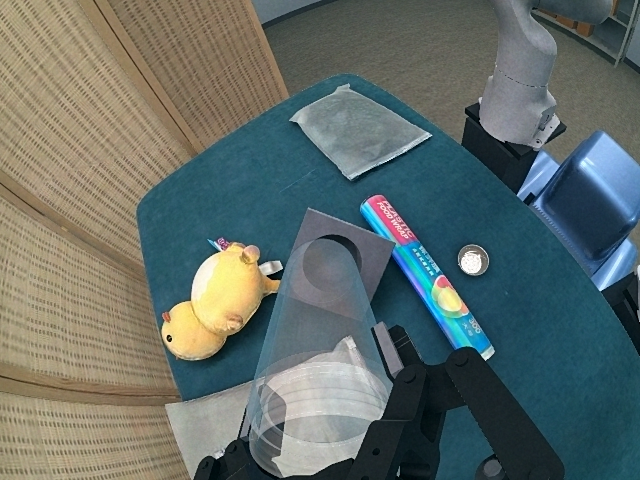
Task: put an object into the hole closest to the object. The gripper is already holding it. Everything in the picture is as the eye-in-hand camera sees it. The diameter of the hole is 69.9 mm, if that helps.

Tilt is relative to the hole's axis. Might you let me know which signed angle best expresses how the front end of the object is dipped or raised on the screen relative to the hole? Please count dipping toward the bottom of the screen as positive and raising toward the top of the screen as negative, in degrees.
-7°
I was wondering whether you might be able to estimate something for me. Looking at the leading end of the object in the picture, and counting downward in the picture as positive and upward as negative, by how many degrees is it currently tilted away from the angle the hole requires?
-7°
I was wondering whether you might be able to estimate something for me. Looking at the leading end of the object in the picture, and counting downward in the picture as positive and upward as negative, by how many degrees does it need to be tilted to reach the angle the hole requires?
+7°
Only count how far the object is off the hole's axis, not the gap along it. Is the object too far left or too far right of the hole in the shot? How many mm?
Left, 14.3 mm
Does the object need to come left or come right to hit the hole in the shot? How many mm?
Right, 14.3 mm
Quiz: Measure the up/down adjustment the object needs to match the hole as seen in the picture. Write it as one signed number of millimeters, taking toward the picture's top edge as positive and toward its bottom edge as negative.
-7.5 mm
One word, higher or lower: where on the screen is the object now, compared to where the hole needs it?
higher
